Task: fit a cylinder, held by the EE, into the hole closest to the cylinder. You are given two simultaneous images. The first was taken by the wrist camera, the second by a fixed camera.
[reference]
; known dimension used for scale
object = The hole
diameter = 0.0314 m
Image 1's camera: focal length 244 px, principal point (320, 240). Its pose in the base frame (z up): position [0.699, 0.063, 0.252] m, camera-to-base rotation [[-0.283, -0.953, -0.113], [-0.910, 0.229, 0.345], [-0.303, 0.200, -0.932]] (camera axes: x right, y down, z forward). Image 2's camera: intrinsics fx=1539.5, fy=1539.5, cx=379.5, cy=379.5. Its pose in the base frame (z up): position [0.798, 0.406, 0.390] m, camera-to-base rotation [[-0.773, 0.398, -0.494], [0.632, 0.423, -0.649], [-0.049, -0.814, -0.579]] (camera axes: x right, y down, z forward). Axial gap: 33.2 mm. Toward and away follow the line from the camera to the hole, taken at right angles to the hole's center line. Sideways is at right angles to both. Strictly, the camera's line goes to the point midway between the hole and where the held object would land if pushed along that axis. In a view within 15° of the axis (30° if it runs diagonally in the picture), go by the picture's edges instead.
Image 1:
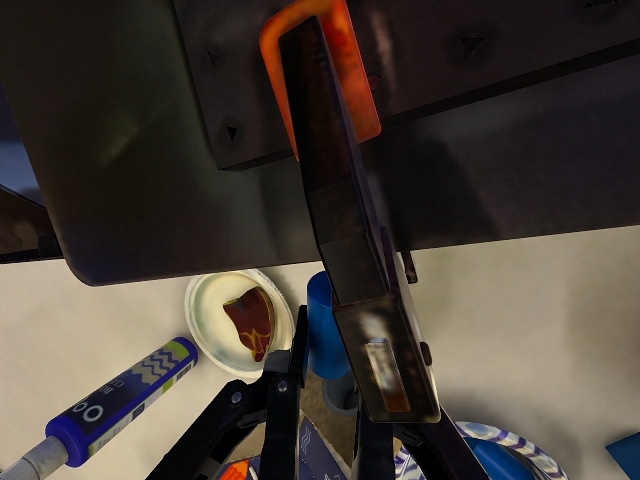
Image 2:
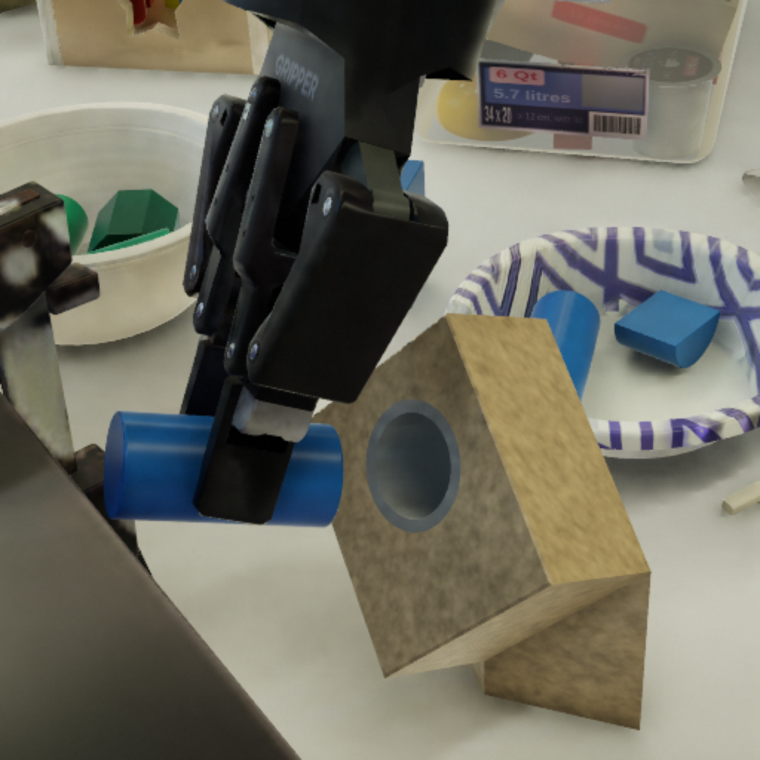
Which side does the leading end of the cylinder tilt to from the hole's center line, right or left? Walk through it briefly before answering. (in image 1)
Leading end at (329, 357)
30 mm back along its center line: (331, 325)
If it were straight, that would be at (310, 330)
The difference has a component of 20.1 px right
At about 1.77 px/mm, that's 20.1 / 1.77 = 11.4 mm
Its rear end leans asin(11.4 / 30) = 22° that way, so its leading end points left
Answer: Left

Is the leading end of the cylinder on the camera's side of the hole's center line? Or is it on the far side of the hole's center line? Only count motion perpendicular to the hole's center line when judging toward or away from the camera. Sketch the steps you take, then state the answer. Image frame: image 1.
Image 1: leading end at (329, 357), hole at (347, 384)
Image 2: leading end at (327, 476), hole at (411, 465)
Let g be the gap along the axis, d the offset away from image 1's camera, and s the offset to the right in image 1
s ≈ 1.1 mm
In image 1 it looks 18.0 mm out along the axis: 0.5 g + 0.87 d = 18.0
In image 2 it looks 23.7 mm out along the axis: 0.7 g - 0.14 d + 0.7 s = 23.7
Solving: g = 33.1 mm, d = 1.7 mm
Answer: Far side

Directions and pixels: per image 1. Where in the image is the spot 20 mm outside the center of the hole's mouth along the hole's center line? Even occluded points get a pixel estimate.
(337, 370)

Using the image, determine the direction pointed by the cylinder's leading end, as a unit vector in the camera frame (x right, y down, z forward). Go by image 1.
[-0.02, 0.86, 0.52]

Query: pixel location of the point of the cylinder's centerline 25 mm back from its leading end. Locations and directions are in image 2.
(240, 471)

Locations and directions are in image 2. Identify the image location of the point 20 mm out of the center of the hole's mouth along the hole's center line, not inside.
(362, 467)

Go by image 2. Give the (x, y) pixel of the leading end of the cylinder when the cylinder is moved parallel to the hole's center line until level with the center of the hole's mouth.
(410, 472)

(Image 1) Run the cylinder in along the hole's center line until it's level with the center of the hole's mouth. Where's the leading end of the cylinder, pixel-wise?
(346, 381)
